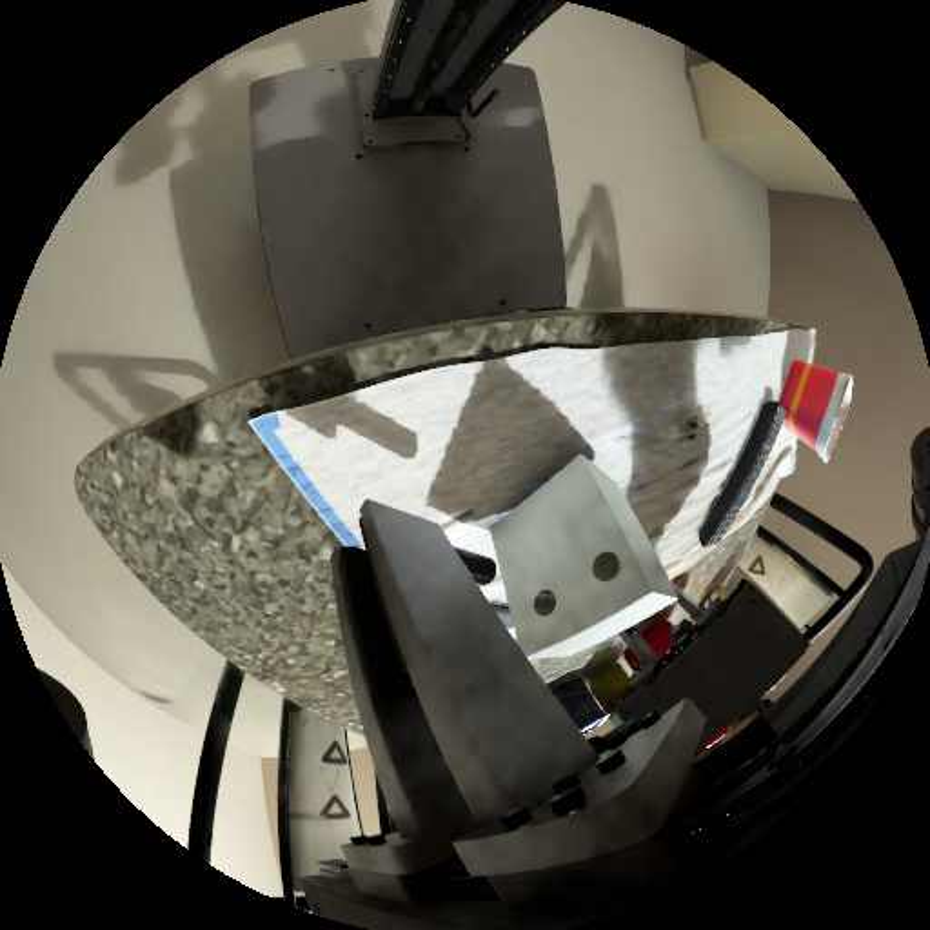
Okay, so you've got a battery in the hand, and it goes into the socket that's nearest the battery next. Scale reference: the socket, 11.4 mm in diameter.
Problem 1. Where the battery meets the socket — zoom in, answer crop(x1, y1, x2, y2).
crop(400, 500, 590, 690)
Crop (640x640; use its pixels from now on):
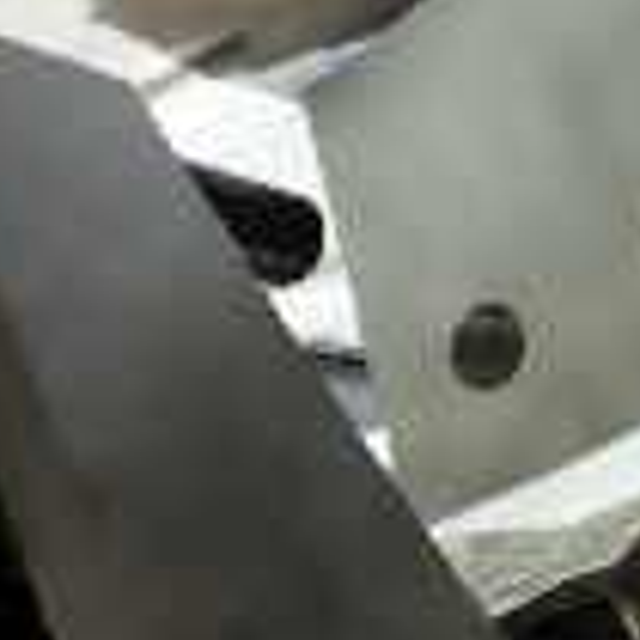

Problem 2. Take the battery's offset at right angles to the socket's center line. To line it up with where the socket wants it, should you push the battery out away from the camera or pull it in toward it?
Pull in

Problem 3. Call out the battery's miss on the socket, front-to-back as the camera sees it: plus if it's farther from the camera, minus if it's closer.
+4.4 mm

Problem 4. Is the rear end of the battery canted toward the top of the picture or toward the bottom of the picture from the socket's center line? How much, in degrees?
1° up

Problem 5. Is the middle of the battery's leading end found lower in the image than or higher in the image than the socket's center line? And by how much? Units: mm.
7.4 mm higher

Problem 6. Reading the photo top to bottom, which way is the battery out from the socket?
Toward the top

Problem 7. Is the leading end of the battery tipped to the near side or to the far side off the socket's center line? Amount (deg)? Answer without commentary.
0°

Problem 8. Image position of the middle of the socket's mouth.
[486, 347]

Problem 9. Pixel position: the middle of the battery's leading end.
[295, 242]

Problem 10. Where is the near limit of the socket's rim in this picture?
[523, 355]

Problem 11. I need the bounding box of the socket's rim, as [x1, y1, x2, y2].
[450, 303, 524, 392]

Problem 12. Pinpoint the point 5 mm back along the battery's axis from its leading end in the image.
[261, 233]

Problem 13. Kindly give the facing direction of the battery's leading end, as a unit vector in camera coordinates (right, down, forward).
[0.75, 0.40, 0.53]

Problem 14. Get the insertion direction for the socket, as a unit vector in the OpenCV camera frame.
[0.75, 0.39, 0.53]

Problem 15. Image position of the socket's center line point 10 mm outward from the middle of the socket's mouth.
[436, 339]

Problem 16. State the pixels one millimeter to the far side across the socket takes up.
6.4

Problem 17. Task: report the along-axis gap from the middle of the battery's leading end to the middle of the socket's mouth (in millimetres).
31.3

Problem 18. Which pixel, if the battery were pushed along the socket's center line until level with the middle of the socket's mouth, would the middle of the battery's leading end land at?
[472, 285]
